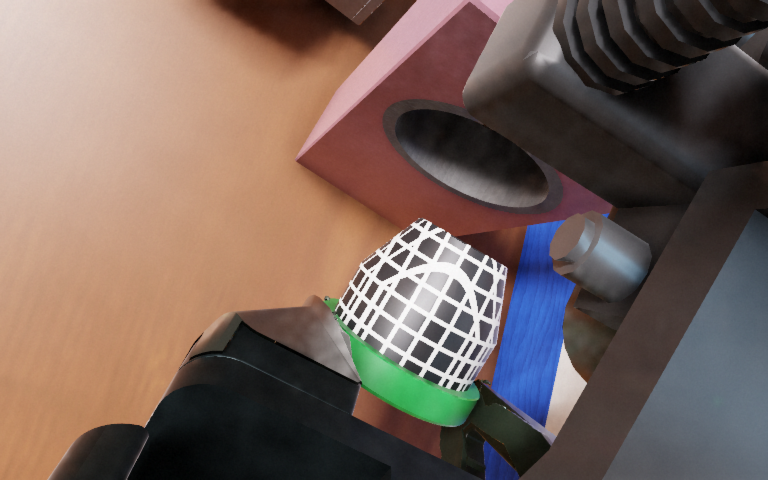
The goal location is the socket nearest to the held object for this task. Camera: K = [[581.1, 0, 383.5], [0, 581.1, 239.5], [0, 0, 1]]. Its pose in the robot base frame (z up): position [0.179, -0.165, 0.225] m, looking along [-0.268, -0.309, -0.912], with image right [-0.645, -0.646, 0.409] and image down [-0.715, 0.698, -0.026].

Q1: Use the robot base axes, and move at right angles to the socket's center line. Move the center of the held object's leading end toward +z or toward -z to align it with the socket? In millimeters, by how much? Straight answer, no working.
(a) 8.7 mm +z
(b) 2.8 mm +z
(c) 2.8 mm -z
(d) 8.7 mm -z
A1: d
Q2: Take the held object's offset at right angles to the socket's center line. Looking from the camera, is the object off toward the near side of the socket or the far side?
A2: Near side
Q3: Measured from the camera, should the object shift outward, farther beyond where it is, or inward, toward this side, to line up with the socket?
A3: Outward
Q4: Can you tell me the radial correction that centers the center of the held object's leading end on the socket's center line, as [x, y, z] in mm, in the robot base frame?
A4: [4.8, 1.2, -8.7]
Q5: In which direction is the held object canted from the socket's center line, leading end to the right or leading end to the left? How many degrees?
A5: 4 deg right
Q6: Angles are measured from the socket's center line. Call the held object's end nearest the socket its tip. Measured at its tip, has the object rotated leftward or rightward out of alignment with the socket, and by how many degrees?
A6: Rightward, 4°
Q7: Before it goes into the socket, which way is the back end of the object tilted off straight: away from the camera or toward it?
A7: The back end is tilted 17° away from the camera.
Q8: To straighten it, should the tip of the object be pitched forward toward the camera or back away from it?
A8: The tip should be pitched back away from the camera.
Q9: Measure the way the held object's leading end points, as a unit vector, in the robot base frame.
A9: [0.30, -0.91, 0.29]
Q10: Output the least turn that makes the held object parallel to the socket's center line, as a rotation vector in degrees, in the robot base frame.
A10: [16, 4, -4]
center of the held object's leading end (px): (463, 242)
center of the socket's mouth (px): (468, 162)
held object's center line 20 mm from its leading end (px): (422, 311)
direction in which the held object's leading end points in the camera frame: [0.51, -0.86, -0.06]
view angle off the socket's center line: 66 deg
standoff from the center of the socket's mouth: 22.1 mm
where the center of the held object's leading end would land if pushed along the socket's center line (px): (501, 168)
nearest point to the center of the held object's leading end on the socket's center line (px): (431, 233)
